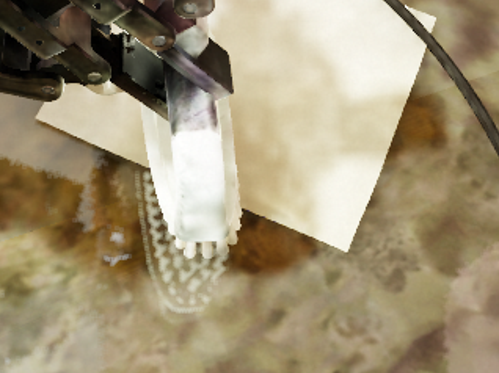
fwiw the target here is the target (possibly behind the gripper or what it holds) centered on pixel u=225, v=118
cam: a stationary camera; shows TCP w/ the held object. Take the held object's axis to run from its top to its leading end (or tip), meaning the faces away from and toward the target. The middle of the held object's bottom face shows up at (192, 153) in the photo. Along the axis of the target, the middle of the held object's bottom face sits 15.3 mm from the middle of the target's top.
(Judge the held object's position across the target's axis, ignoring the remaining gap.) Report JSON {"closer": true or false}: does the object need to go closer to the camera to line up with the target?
{"closer": false}
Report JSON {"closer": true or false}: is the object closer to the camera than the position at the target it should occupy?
{"closer": true}
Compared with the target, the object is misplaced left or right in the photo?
Left
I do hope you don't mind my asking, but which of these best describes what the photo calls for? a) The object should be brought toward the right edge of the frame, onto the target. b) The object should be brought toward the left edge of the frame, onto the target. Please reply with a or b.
a
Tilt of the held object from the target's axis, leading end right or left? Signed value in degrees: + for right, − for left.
1.4
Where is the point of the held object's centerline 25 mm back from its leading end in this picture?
(194, 123)
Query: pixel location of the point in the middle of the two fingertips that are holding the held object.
(199, 88)
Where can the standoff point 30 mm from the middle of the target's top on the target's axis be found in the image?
(231, 83)
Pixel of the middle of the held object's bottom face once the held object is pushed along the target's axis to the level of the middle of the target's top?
(189, 169)
